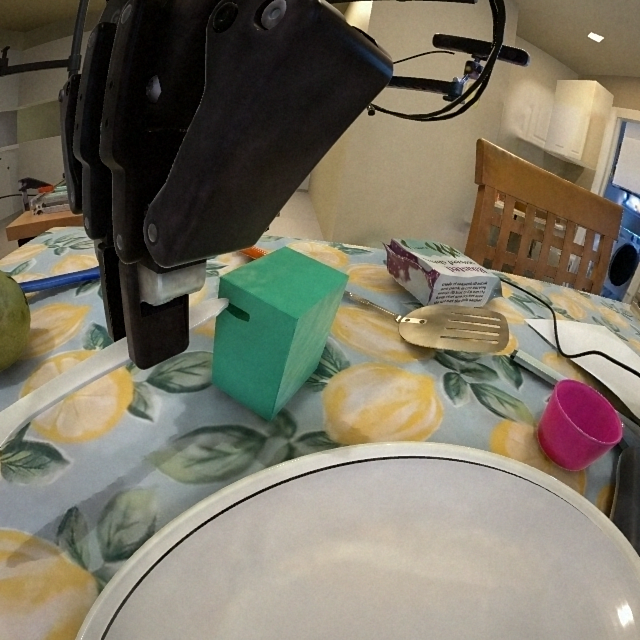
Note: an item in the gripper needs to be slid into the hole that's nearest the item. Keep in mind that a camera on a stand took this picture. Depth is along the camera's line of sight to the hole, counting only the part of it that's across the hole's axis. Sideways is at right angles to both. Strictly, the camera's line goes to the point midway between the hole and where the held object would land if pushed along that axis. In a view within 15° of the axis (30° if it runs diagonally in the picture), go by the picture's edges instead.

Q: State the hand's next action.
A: Swing the item's back end 3° down in the image and 6° toward the camera, pivoting on its leading end. Move the item 6 mm down in the image. Then guide it straight in.
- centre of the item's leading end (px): (227, 301)
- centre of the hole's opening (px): (236, 312)
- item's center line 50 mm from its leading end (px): (127, 352)
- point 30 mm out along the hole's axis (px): (187, 343)
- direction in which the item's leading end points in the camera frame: [0.54, -0.39, 0.74]
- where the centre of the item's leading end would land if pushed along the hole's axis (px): (229, 299)
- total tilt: 7°
